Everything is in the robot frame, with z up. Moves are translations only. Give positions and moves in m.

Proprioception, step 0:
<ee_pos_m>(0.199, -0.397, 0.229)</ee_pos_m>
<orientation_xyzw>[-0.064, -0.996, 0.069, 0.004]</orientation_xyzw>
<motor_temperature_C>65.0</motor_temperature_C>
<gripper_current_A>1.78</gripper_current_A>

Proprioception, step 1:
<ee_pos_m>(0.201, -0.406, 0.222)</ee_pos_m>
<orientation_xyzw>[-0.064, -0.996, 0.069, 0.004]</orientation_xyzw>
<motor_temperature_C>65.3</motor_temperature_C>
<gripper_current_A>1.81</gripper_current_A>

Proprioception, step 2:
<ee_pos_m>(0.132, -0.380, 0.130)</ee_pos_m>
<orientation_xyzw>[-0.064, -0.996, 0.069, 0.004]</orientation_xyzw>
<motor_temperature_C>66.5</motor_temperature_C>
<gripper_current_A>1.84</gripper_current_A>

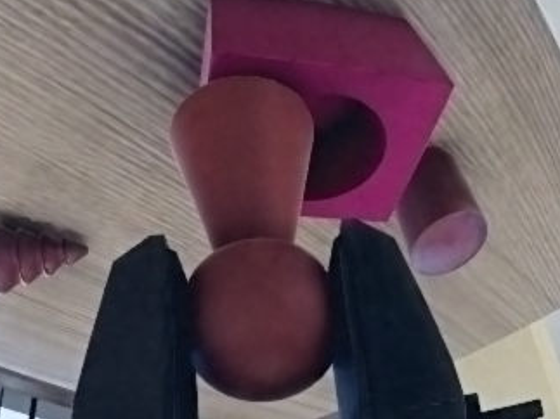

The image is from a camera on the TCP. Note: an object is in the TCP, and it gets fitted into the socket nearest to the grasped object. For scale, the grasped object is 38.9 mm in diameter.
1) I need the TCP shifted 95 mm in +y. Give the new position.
(0.132, -0.285, 0.130)
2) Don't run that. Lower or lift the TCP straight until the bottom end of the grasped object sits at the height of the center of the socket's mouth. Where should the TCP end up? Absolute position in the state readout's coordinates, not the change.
(0.132, -0.380, 0.127)
